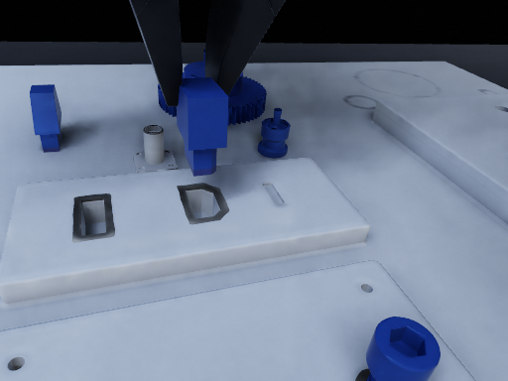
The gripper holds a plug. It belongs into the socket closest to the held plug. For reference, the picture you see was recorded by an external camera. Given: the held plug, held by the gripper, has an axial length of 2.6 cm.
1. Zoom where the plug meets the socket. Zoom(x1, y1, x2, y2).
zoom(150, 60, 360, 270)
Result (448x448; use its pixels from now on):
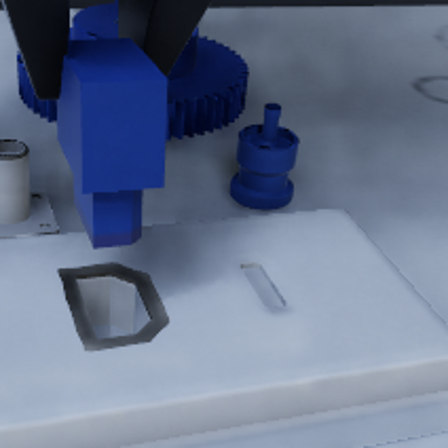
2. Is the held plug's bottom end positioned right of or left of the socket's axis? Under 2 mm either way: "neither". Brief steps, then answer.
Leading end at (107, 222), socket at (114, 302)
Gap along the axis ≈ 14.8 mm
Pushed straight in, it lands at (106, 297)
Its miss has a component of 8.8 px left
Scale that way ≈ 5.97 px/mm
Offset = 8.8 / 5.97 = 1.5 mm
=> neither
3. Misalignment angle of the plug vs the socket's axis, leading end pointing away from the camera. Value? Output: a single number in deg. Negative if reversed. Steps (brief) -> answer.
If it were straight, the plug would be seen about 60° from end-on
It's seen about 63° from end-on
Its top leans 63 - 60 = 3° farther from the camera, so its leading end points closer to the camera
=> -3
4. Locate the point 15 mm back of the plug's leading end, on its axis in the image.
(107, 133)
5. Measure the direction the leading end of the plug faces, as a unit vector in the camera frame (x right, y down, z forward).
[-0.06, 0.86, 0.50]
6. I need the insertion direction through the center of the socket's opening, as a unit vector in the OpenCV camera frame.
[-0.09, 0.83, 0.55]
